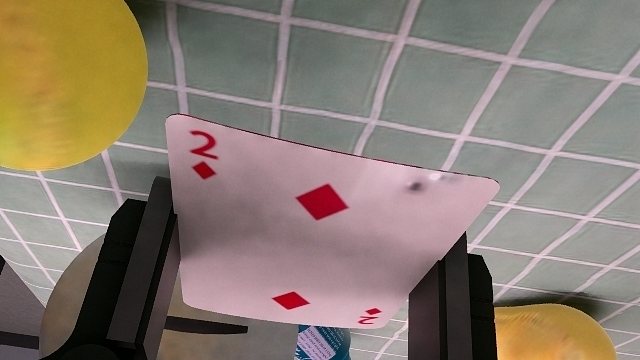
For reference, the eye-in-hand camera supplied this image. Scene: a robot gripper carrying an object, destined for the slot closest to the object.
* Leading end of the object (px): (284,319)
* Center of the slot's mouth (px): (173,323)
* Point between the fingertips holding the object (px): (306,230)
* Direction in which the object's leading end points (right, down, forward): [-0.15, 0.52, 0.84]
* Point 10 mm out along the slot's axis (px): (171,316)
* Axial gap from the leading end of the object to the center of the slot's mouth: 81.0 mm
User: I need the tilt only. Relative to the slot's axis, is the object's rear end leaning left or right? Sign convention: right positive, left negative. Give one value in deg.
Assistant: 1
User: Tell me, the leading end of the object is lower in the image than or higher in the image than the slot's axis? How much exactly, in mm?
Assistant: Lower, 20.7 mm
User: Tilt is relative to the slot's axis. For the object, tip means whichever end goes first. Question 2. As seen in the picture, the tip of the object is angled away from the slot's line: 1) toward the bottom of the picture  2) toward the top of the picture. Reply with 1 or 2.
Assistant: 1
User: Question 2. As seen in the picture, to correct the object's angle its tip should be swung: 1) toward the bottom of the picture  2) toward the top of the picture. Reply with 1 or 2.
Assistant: 2
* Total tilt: 2°
